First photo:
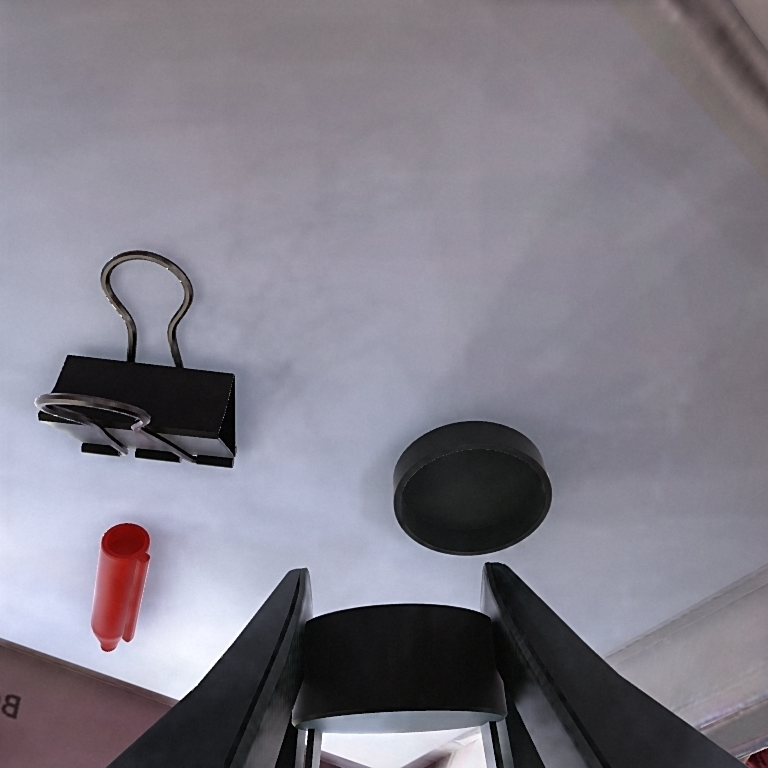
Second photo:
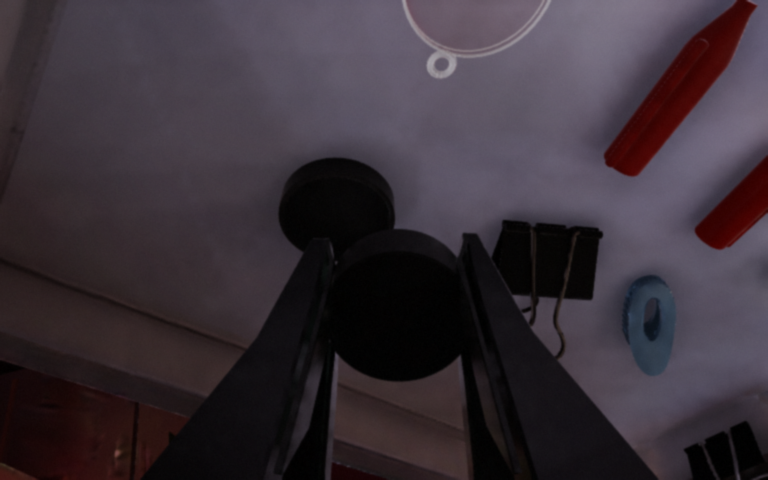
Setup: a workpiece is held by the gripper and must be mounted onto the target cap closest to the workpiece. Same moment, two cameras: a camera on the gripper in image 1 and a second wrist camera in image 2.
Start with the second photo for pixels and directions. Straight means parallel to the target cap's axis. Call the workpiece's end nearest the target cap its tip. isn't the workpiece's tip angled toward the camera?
no
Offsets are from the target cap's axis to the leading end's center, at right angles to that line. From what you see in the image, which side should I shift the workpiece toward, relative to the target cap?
The left
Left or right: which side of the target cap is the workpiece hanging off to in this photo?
right
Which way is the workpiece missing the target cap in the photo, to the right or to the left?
It's missing it to the right.
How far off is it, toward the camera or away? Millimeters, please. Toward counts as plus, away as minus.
+1.5 mm
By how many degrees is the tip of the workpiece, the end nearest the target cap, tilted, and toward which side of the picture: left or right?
3° to the right
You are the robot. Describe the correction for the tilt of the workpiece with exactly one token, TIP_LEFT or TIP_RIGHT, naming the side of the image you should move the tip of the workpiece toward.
TIP_LEFT
